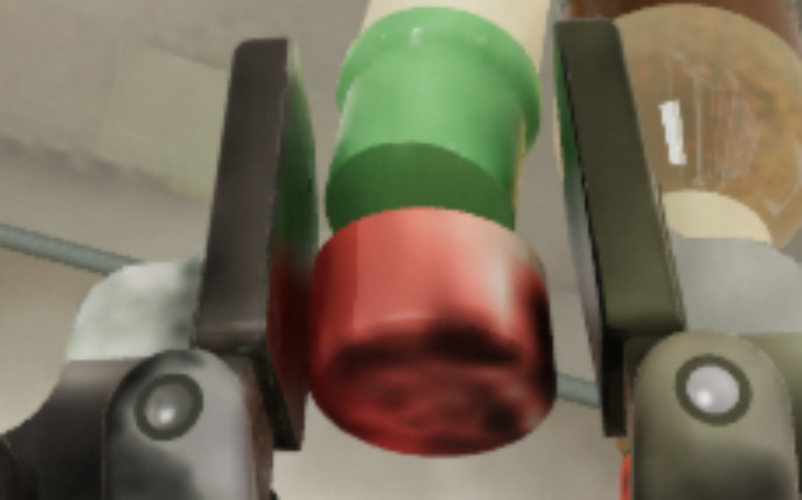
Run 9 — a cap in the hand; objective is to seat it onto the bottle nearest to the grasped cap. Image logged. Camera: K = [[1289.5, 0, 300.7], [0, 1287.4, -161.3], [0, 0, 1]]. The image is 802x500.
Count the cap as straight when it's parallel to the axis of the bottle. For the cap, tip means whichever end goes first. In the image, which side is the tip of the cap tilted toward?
Left
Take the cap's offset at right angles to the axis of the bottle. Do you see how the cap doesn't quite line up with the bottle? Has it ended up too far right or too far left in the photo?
It's ended up too far right.
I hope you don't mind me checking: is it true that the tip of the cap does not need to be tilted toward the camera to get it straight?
Yes
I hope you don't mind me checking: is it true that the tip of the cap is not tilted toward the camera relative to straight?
No
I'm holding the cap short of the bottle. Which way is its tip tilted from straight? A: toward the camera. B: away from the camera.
A
